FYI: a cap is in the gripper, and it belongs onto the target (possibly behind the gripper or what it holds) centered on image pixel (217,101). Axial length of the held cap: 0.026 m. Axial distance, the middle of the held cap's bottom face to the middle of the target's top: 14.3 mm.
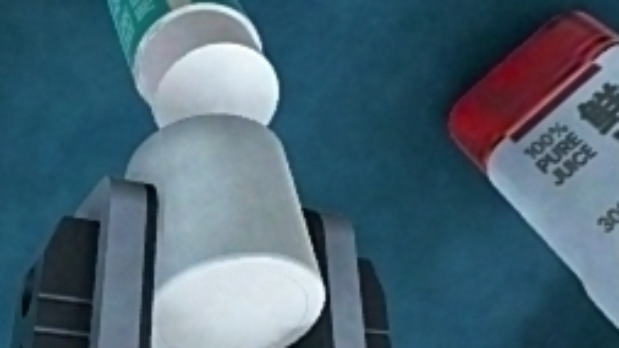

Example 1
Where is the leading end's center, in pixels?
[206, 171]
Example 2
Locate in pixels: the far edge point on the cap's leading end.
[230, 217]
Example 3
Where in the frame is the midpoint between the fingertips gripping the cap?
[208, 261]
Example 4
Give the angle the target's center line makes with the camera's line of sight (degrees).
33
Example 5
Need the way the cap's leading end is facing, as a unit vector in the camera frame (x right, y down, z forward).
[-0.17, -0.62, 0.77]
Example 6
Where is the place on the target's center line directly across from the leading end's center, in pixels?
[239, 145]
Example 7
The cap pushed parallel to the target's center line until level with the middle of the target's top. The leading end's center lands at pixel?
[187, 124]
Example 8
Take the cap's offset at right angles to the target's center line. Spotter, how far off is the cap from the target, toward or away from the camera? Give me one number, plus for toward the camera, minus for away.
-1.7 mm
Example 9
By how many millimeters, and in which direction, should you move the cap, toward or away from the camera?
1.7 mm toward the camera
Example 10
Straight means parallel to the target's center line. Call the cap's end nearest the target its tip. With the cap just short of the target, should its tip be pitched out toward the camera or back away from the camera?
Back away from the camera
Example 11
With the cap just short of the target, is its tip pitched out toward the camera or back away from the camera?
Out toward the camera
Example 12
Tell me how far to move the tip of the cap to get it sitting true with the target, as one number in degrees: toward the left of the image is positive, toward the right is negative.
9°
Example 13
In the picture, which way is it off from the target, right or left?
left
